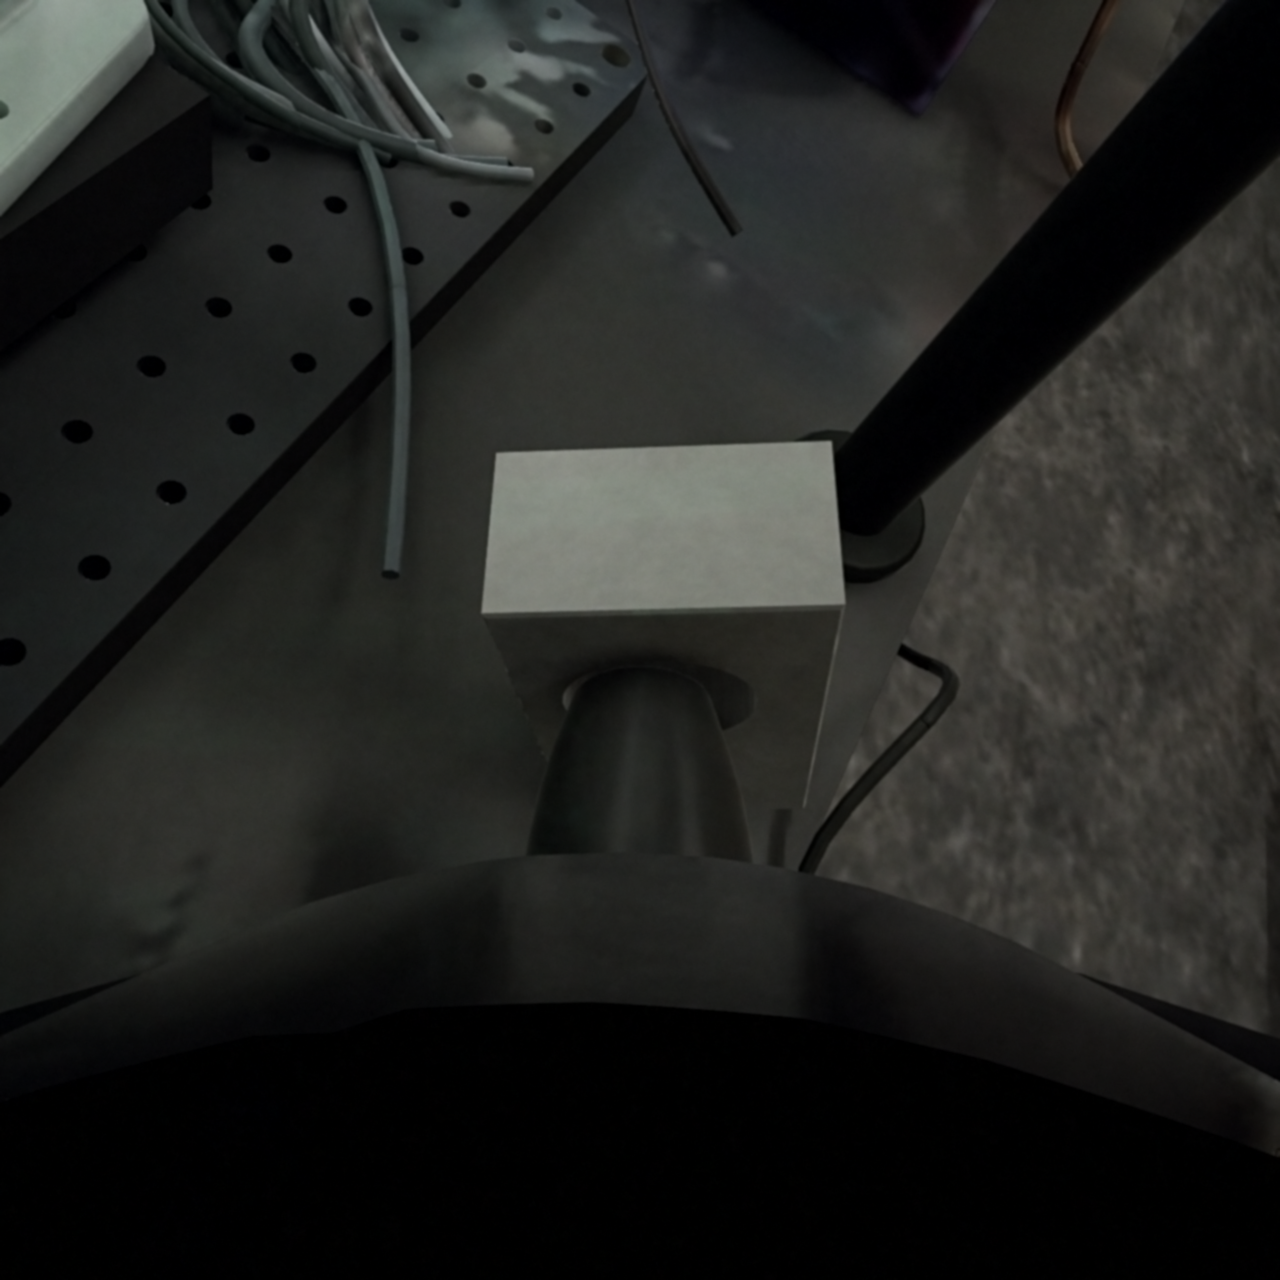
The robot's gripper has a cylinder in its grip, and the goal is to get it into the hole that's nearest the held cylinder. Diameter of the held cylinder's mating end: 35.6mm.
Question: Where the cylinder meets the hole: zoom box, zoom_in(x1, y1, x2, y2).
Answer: zoom_in(440, 520, 820, 900)
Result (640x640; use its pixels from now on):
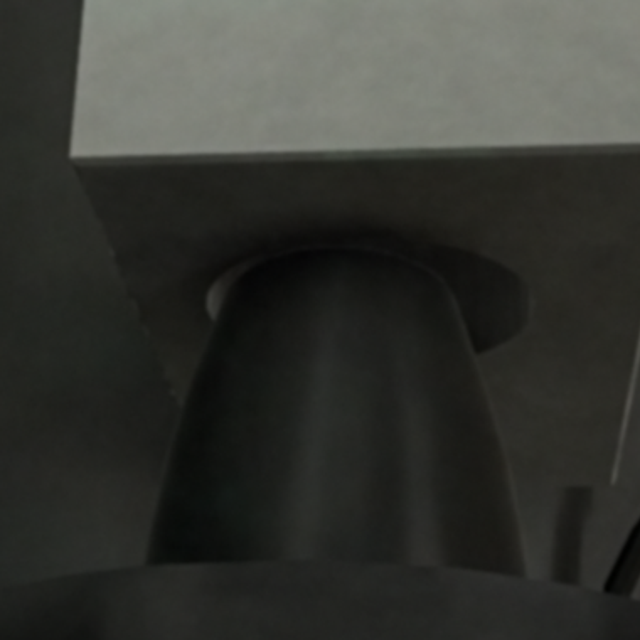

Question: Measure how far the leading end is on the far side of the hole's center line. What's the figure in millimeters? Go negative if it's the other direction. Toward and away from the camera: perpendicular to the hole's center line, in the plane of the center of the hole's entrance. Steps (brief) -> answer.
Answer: Leading end at (339, 295), hole at (370, 309)
Gap along the axis ≈ 2.5 mm
Pushed straight in, it lands at (339, 274)
Its miss has a component of 34.0 px to the near side
Scale that way ≈ 3.69 px/mm
Offset = 34.0 / 3.69 = 9.2 mm
So: -9.2

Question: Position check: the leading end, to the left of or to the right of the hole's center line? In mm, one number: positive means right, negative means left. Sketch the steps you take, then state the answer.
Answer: Leading end at (339, 295), hole at (370, 309)
Gap along the axis ≈ 2.5 mm
Pushed straight in, it lands at (339, 274)
Its miss has a component of 31.6 px left
Scale that way ≈ 8.97 px/mm
Offset = 31.6 / 8.97 = 3.5 mm
So: -3.5

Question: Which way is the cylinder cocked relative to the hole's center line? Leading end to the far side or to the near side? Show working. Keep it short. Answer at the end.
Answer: If it were straight, the cylinder would be seen about 66° from end-on
It's seen about 62° from end-on
Its rear end leans 66 - 62 = 4° to the near side, so its leading end points to the far side
So: Far side
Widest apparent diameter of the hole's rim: 327 px
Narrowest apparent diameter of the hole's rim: 132 px
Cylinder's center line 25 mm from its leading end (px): (336, 512)
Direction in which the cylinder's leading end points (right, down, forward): [0.01, -0.85, 0.52]
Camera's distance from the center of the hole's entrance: 20.4 cm
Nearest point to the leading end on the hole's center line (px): (370, 328)
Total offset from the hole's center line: 9.9 mm
